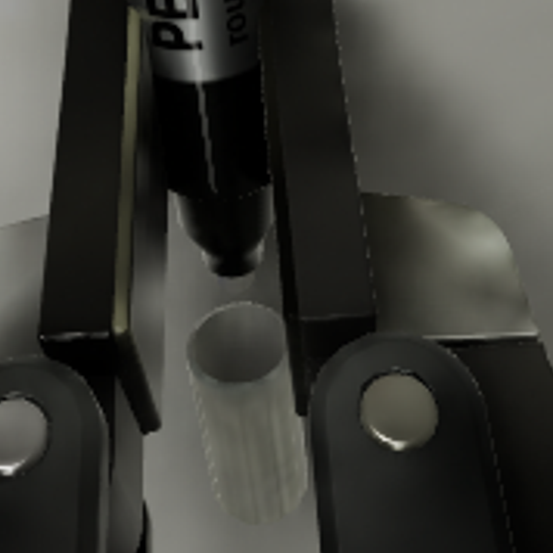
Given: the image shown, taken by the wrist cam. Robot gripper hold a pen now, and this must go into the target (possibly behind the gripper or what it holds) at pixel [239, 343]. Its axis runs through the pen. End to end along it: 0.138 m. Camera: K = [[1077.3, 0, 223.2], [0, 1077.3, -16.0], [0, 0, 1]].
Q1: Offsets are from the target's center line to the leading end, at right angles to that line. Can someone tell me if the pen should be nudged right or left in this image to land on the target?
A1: It should be nudged left.
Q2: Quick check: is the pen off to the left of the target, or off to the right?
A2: It's off to the right.
